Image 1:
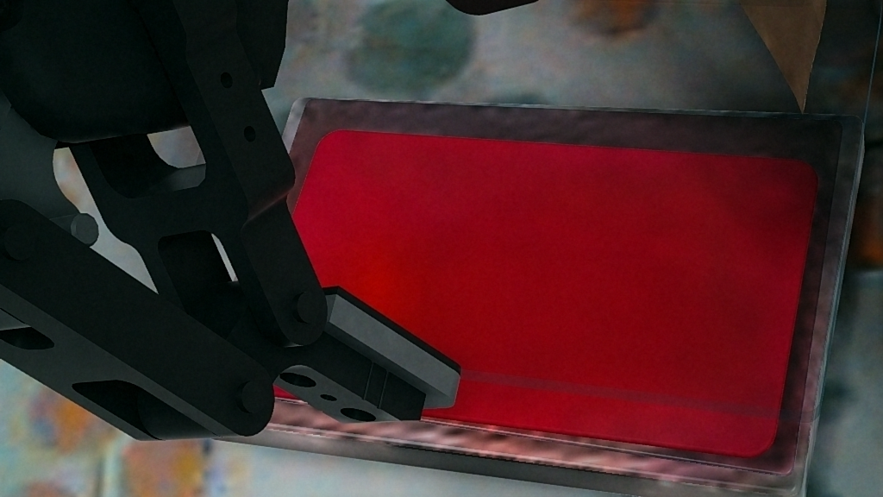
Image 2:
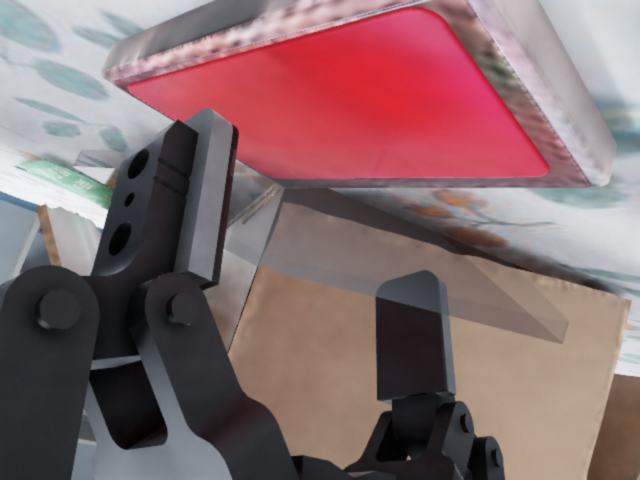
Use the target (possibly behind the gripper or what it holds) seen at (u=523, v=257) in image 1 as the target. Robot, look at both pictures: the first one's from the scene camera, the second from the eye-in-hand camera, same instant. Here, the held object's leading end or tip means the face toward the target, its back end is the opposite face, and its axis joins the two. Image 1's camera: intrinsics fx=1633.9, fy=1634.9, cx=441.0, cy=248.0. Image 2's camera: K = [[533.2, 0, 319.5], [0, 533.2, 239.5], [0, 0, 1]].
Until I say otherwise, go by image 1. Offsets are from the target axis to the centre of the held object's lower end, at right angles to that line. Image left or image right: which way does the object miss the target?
Image right

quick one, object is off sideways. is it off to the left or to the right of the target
to the right

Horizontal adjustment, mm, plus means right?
-4.9 mm

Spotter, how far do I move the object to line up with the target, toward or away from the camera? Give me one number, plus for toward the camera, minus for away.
+0.8 mm

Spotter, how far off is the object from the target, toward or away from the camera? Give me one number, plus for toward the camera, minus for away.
-0.8 mm

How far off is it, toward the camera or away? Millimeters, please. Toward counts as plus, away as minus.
-0.8 mm

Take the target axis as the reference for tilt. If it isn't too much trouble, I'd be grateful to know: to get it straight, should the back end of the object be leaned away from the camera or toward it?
Away

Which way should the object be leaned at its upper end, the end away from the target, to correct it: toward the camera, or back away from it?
Back away from it

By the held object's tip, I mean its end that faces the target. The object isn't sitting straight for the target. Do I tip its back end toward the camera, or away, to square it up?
Away
